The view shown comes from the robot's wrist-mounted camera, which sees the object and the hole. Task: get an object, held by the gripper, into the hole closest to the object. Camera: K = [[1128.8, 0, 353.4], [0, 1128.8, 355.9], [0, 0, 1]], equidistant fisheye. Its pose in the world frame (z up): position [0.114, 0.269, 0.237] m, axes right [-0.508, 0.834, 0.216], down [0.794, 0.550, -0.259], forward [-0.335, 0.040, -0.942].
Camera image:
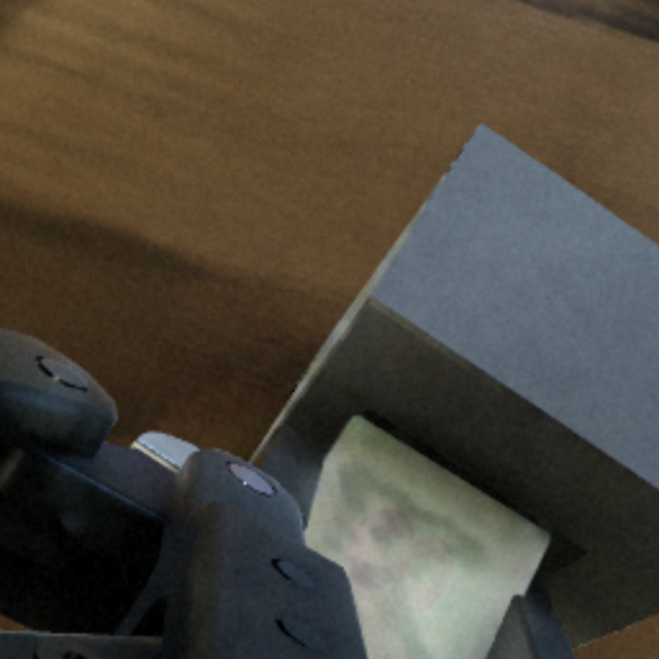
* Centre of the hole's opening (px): (429, 521)
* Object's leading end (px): (417, 519)
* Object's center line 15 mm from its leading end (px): (368, 606)
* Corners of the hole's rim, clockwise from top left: (367, 406), (590, 552), (478, 612), (291, 493)
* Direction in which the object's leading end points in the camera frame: [0.45, -0.68, 0.58]
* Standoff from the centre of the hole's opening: 3.0 mm
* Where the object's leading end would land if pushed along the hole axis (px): (426, 502)

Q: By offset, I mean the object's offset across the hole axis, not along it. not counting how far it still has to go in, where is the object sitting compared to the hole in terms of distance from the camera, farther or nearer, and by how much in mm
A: nearer, 4.9 mm

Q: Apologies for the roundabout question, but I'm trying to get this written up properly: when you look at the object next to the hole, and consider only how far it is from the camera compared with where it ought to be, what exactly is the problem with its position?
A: It's too close to the camera

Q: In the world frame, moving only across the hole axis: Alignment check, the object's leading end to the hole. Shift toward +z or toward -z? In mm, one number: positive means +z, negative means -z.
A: -4.4

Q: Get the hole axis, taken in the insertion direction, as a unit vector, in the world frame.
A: [-0.98, 0.00, -0.21]

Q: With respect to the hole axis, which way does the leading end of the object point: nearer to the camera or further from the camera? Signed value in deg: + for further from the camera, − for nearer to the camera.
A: 4.5

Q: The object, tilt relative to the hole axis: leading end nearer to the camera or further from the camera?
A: Further

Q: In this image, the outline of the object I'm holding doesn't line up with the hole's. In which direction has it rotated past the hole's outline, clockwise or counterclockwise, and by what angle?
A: Counterclockwise, 4.8°.

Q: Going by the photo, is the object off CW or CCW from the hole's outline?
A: It's off 4.8° CCW.

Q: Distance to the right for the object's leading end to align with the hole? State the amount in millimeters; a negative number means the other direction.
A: 1.6

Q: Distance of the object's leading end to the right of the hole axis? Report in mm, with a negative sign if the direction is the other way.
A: -1.6

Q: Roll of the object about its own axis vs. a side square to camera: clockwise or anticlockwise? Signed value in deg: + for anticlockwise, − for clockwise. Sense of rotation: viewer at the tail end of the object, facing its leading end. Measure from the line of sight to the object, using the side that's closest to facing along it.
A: -5.5

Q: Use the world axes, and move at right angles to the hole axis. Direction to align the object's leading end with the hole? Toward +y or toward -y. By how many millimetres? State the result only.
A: +y, 2.6 mm

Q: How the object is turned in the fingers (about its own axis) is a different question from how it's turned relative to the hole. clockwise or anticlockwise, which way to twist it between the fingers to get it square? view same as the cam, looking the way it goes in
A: clockwise

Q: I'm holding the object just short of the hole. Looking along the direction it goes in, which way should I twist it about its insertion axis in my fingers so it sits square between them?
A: Clockwise
